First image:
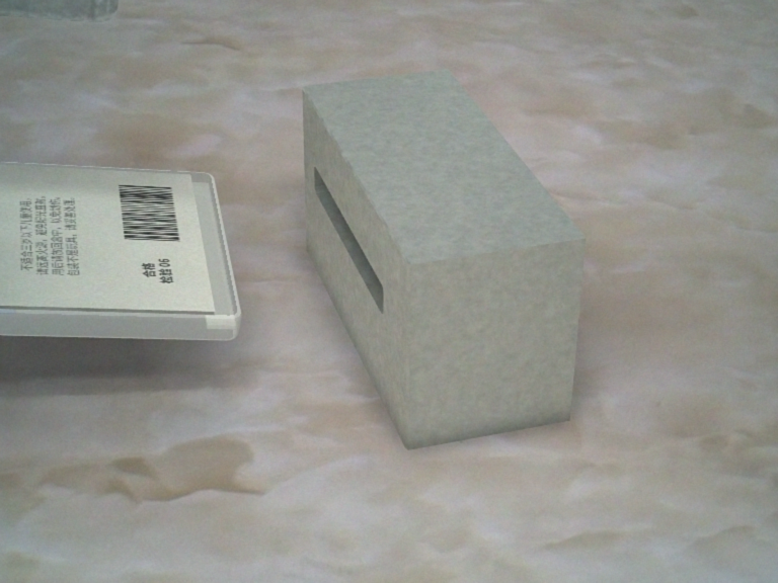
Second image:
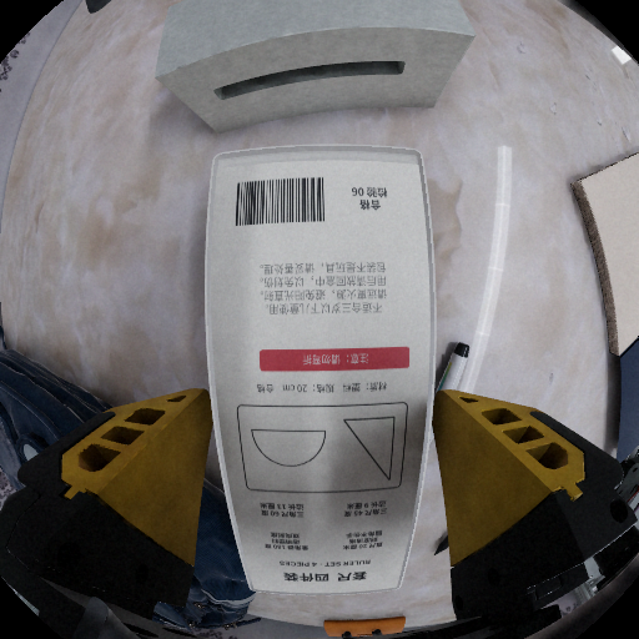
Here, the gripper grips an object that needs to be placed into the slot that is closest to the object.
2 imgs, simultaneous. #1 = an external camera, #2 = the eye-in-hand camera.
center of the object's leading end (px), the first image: (227, 252)
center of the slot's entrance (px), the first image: (346, 235)
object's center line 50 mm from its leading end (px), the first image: (60, 245)
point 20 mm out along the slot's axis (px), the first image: (284, 244)
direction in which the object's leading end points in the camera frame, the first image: [0.96, 0.03, 0.26]
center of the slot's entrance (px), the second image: (308, 74)
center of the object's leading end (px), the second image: (317, 148)
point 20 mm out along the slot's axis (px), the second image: (313, 110)
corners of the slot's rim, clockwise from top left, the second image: (212, 90), (406, 61), (402, 74), (221, 100)
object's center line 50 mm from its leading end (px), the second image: (319, 278)
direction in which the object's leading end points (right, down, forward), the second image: [-0.01, -1.00, -0.04]
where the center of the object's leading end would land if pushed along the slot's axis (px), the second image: (307, 73)
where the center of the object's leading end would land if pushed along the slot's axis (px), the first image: (346, 234)
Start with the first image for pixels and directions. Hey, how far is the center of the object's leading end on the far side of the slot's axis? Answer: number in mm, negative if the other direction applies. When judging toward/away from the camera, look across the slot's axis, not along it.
0
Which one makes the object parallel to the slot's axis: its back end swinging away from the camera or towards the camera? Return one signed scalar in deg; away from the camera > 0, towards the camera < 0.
1
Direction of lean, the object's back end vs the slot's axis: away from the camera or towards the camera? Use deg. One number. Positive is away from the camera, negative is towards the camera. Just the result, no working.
-1
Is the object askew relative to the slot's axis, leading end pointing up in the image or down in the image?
down
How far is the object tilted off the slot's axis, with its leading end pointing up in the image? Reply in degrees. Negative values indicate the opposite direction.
-10
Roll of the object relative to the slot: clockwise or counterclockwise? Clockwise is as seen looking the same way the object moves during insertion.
clockwise
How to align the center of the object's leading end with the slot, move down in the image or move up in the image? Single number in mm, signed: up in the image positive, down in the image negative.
0
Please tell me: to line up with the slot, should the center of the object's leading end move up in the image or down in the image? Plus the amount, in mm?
0 mm
